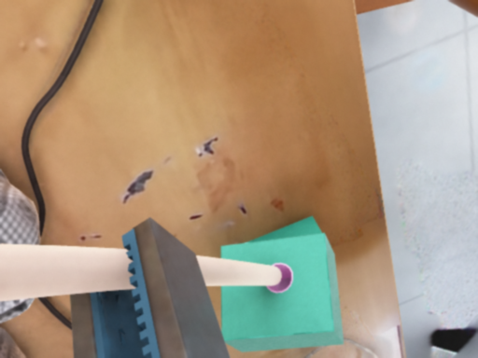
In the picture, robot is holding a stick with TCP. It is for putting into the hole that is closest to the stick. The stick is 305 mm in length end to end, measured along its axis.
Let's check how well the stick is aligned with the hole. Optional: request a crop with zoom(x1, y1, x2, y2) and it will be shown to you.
zoom(230, 210, 330, 310)
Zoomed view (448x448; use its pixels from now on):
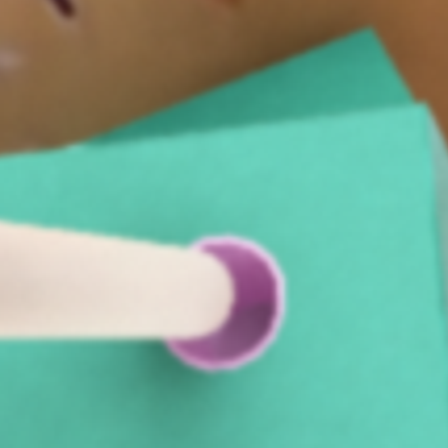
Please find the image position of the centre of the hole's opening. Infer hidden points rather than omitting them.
(220, 302)
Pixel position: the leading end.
(190, 293)
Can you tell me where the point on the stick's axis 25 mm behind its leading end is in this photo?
(137, 295)
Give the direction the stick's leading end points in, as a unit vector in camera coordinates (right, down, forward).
[0.30, 0.15, 0.94]
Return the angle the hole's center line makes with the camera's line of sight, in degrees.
21
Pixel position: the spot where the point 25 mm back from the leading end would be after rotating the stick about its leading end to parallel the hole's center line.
(137, 232)
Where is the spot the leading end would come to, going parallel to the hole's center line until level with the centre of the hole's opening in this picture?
(198, 301)
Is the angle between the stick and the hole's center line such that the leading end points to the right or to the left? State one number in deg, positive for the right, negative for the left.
1
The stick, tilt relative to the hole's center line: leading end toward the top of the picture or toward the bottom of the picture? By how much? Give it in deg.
17° up
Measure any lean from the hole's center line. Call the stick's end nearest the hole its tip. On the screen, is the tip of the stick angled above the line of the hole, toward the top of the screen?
Yes
